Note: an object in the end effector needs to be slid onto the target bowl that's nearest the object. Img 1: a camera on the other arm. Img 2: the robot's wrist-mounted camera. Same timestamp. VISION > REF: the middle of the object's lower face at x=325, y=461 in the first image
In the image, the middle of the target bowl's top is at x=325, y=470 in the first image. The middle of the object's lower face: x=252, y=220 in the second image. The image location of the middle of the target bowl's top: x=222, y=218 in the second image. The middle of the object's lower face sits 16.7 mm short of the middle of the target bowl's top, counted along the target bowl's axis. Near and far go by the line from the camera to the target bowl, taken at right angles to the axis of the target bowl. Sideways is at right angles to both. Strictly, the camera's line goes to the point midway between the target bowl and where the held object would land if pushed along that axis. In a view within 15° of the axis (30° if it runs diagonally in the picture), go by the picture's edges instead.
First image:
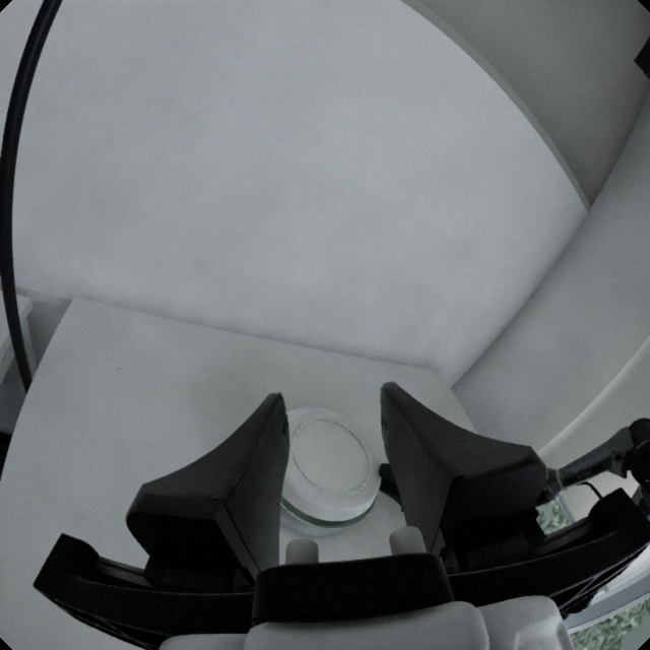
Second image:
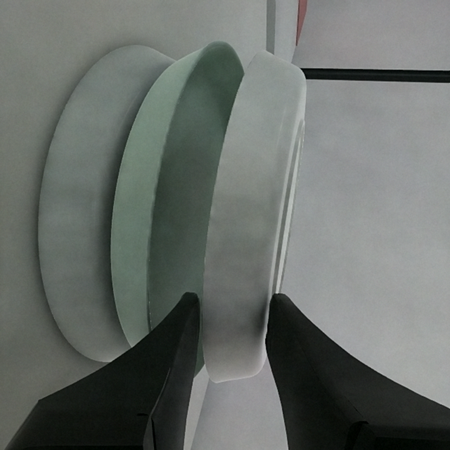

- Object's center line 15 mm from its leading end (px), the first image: x=330, y=456
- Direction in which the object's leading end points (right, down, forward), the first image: [-0.47, 0.74, 0.49]
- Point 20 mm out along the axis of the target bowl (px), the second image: x=255, y=223
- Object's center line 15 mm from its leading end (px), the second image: x=276, y=224
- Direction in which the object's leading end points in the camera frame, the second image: [-0.96, -0.15, 0.24]
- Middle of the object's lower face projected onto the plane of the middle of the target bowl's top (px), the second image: x=226, y=217
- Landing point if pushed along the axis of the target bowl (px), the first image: x=320, y=466
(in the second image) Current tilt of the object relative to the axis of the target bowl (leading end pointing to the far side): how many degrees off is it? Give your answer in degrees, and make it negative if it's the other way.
1
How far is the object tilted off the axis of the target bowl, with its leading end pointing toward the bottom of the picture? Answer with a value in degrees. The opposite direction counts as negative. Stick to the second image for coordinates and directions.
-1
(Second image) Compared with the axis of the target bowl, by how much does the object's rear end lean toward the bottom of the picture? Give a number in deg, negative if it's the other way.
1
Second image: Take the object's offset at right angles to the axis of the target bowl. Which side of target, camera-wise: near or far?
Far.
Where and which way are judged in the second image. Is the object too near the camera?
No
